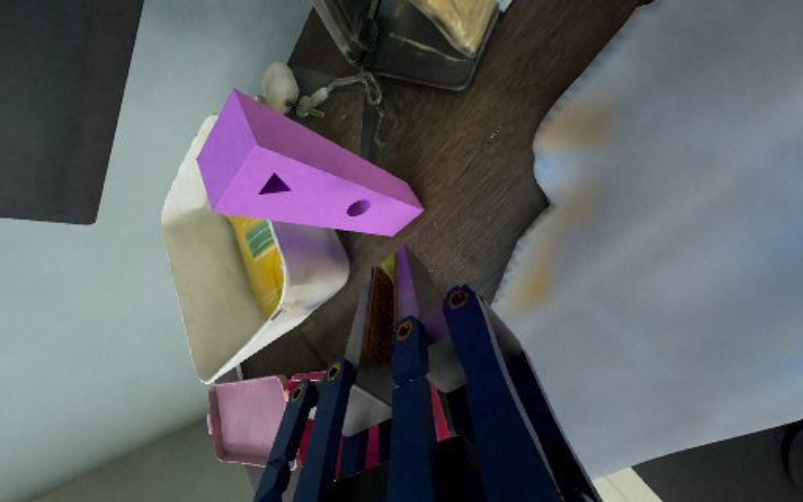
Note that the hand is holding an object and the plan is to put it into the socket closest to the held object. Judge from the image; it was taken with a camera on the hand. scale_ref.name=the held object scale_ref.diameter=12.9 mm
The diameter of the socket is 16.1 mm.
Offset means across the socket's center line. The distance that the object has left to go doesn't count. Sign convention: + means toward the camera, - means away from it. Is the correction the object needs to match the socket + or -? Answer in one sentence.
The correction is -.
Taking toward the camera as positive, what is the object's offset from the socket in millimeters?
3 mm
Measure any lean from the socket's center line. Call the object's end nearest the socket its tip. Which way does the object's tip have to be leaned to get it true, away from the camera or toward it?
Away
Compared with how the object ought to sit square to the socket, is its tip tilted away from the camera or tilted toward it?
Toward it
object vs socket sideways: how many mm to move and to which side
2 mm, left
